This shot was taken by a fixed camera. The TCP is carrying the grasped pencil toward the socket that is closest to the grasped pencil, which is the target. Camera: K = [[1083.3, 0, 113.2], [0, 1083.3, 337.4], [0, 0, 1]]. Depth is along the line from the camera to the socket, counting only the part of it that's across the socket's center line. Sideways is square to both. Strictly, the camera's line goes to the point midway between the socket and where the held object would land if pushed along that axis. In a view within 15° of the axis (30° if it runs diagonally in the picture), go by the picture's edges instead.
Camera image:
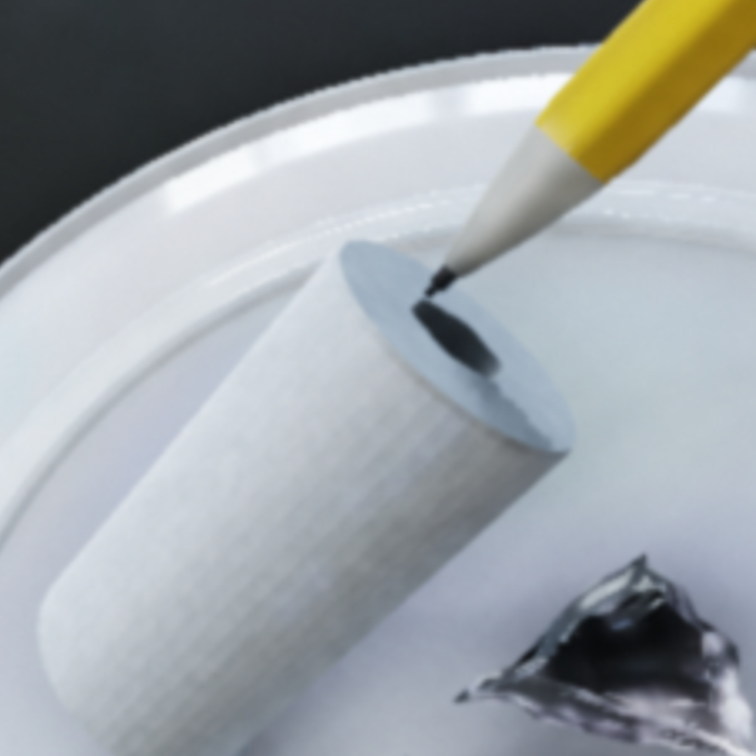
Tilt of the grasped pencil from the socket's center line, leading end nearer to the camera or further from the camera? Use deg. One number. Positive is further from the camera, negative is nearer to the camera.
-5
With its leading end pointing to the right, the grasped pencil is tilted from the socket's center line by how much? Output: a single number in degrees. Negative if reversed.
-2
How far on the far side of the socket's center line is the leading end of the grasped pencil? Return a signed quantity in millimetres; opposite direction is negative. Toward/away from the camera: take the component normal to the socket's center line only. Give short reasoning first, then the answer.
Leading end at [427, 295], socket at [457, 338]
Gap along the axis ≈ 0.9 mm
Pushed straight in, it lands at [419, 304]
Its miss has a component of 0.8 px further from the camera
Scale that way ≈ 4.21 px/mm
Offset = 0.8 / 4.21 = 0.2 mm
Answer: 0.2
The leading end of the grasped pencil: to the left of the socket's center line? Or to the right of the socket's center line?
Left
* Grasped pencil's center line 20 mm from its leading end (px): [648, 75]
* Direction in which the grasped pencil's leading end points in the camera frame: [-0.59, 0.69, 0.41]
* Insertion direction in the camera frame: [-0.53, 0.70, 0.48]
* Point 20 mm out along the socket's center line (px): [674, 114]
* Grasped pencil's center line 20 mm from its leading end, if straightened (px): [637, 66]
